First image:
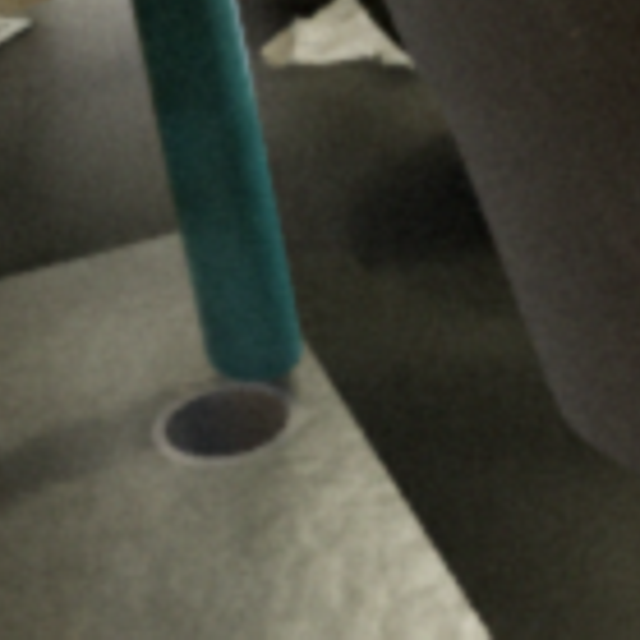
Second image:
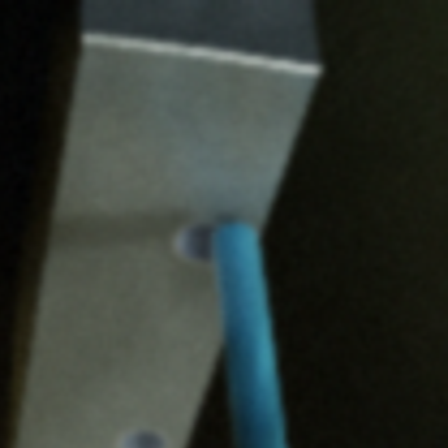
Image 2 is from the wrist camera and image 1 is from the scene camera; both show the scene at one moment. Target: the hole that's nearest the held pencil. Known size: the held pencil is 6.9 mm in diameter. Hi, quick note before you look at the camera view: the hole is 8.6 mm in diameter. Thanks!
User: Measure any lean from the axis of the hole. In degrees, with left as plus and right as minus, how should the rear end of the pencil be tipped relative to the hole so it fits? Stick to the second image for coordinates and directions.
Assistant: +4°

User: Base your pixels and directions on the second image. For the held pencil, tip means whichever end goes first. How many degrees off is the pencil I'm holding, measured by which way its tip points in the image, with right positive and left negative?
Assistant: -4°

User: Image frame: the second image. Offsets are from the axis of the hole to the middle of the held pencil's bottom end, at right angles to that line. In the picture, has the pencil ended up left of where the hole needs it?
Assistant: No

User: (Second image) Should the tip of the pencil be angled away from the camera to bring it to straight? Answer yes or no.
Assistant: yes

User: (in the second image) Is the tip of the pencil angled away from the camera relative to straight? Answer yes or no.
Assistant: no

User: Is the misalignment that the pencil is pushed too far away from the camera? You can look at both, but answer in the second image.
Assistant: No
